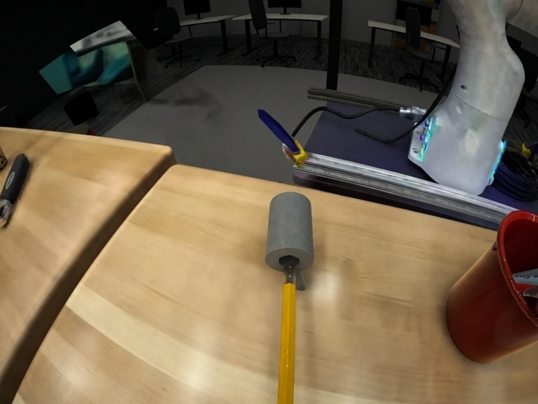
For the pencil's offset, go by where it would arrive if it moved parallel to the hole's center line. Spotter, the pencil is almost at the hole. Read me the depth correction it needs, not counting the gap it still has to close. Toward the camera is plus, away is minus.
+3.3 mm

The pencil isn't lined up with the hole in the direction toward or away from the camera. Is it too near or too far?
Too far

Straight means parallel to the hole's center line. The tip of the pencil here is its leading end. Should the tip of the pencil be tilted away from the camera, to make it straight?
No

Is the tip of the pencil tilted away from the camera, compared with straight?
Yes

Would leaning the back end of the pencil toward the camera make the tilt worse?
Yes
